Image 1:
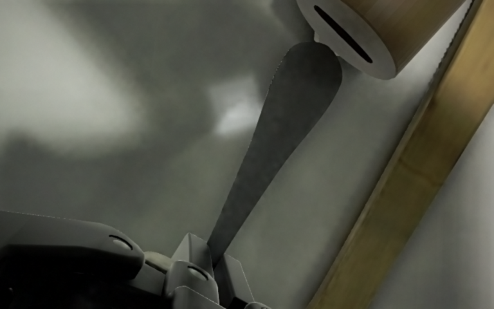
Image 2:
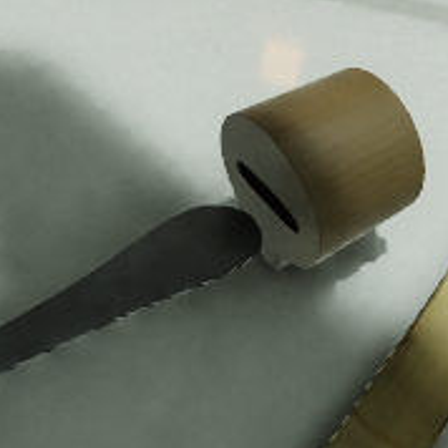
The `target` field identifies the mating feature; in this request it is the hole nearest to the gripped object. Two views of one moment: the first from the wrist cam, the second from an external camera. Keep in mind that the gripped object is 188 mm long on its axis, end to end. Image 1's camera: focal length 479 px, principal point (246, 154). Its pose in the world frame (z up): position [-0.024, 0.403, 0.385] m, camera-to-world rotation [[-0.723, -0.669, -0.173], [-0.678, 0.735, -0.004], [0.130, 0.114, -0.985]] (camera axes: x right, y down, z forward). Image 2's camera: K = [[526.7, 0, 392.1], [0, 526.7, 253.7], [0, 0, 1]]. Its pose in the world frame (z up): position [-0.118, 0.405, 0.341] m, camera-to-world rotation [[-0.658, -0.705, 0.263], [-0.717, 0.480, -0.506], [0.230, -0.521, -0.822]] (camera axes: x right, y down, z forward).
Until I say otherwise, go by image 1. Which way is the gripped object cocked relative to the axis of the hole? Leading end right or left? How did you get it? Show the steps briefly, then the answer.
Leading end at (326, 46)
50 mm back along its center line: (258, 168)
If it were straight, that would be at (229, 151)
The difference has a component of 32.1 px right
At about 2.97 px/mm, that's 32.1 / 2.97 = 10.8 mm
Its rear end leans asin(10.8 / 50) = 12° that way, so its leading end points left
=> left
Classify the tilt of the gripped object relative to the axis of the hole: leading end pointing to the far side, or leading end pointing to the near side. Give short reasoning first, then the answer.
If it were straight, the gripped object would be seen about 74° from end-on
It's seen about 61° from end-on
Its rear end leans 74 - 61 = 13° to the near side, so its leading end points to the far side
=> far side
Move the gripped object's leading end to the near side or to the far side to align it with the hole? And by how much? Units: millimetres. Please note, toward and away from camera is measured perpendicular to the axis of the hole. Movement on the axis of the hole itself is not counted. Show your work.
Image 1: leading end at (326, 46), hole at (343, 34)
Image 2: leading end at (249, 217), hole at (267, 195)
Let g be the gap along the axis, d the offset away from image 1's camera, and s the offset to the right in image 1
s ≈ -1.6 mm
In image 1 it looks 6.8 mm out along the axis: 0.95 g + 0.31 d = 6.8
In image 2 it looks 3.0 mm across the axis (down is positive): 0.64 d + 0.77 s = 3.0
Solving: g = 5.0 mm, d = 6.6 mm
=> 6.6 mm to the near side
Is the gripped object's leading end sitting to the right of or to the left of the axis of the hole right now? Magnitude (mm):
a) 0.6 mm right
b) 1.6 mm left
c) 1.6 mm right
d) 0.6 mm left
b
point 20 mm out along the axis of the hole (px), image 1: (303, 78)
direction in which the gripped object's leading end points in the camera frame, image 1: [0.48, -0.85, 0.24]
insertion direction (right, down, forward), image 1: [0.68, -0.73, 0.00]
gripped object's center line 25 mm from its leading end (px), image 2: (175, 258)
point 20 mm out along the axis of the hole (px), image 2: (199, 229)
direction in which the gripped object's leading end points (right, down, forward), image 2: [0.50, -0.44, 0.75]
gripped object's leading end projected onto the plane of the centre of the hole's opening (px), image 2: (265, 209)
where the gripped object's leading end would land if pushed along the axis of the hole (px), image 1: (336, 35)
